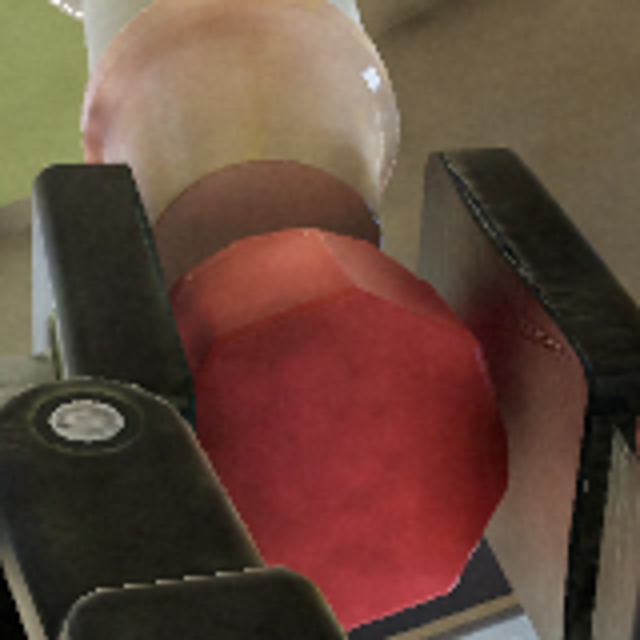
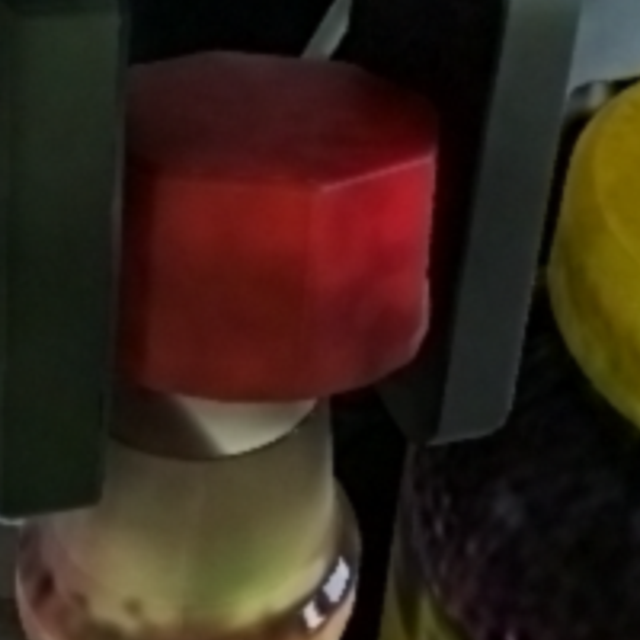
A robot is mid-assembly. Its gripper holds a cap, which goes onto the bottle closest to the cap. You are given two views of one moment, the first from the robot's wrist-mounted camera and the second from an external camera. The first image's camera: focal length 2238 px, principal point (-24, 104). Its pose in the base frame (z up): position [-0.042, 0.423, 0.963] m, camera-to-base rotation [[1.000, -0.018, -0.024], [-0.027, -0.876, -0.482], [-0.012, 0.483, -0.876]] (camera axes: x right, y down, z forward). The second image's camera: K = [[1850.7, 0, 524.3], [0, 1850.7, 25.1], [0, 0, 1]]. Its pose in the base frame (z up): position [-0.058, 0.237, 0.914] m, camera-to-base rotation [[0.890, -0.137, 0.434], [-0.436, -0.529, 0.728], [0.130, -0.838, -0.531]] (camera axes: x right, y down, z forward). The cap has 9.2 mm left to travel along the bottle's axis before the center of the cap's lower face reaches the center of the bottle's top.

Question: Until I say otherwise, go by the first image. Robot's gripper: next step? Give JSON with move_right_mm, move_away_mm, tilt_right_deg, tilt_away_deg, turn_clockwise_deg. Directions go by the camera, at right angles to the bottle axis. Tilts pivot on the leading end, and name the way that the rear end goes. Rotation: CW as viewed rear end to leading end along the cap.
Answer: {"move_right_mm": -0.3, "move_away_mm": -5.2, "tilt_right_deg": -8, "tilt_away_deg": 13, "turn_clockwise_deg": 0}
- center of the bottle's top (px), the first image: (264, 262)
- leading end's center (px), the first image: (291, 389)
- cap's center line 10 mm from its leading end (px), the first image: (321, 442)
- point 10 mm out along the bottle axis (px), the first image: (278, 338)
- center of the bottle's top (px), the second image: (202, 367)
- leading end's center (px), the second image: (248, 313)
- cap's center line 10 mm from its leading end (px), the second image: (256, 175)
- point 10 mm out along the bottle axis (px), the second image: (207, 260)
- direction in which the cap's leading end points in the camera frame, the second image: [-0.09, 0.95, 0.29]
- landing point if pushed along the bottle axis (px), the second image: (241, 412)
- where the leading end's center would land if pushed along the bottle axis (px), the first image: (278, 318)
